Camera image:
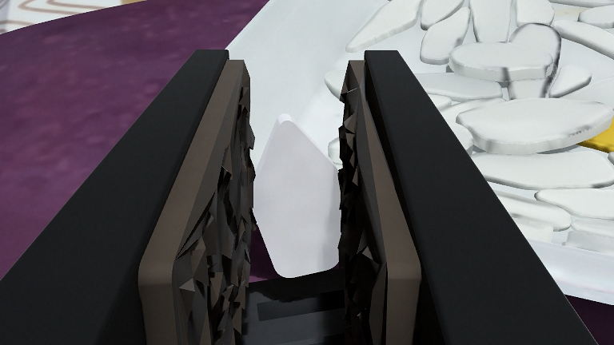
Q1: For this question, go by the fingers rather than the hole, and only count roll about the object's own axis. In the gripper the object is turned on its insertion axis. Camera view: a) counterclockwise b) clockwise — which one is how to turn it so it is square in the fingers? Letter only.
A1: b

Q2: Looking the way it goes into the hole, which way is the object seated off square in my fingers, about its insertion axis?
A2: Counterclockwise

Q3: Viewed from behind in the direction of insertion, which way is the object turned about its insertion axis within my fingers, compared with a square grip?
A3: Anticlockwise

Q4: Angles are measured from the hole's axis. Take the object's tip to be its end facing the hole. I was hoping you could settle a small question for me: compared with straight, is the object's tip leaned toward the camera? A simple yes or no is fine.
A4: No
